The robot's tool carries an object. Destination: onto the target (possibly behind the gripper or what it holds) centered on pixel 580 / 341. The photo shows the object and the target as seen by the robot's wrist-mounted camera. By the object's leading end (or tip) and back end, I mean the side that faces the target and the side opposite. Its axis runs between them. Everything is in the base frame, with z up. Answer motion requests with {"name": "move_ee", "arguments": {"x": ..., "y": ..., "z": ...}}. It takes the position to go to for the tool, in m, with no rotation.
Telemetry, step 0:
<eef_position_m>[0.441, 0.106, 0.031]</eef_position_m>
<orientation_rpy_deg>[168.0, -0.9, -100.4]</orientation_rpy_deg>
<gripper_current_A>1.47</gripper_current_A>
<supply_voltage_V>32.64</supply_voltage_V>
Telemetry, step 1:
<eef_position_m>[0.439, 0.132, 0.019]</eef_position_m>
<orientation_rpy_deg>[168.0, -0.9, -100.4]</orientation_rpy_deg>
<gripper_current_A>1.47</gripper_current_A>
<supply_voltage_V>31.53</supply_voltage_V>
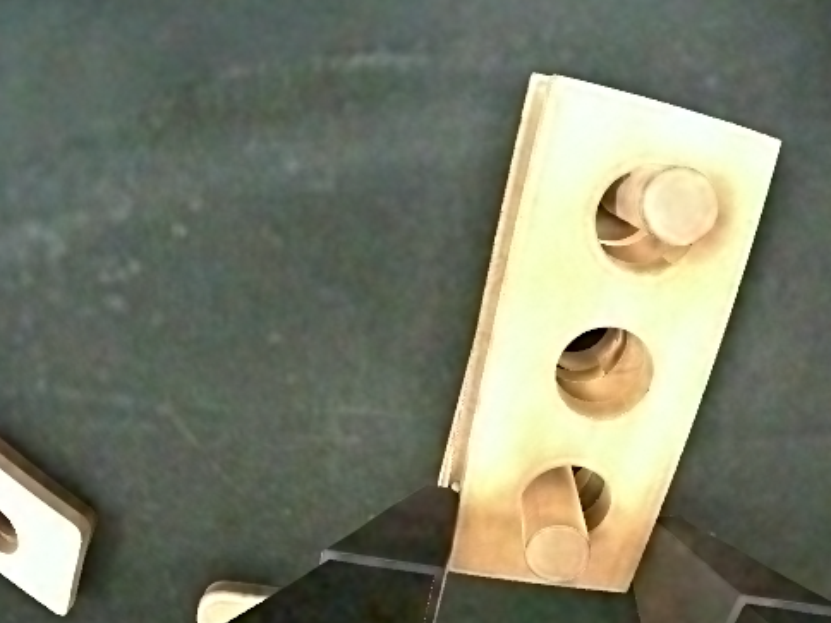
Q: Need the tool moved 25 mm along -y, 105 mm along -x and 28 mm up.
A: {"name": "move_ee", "arguments": {"x": 0.334, "y": 0.107, "z": 0.047}}
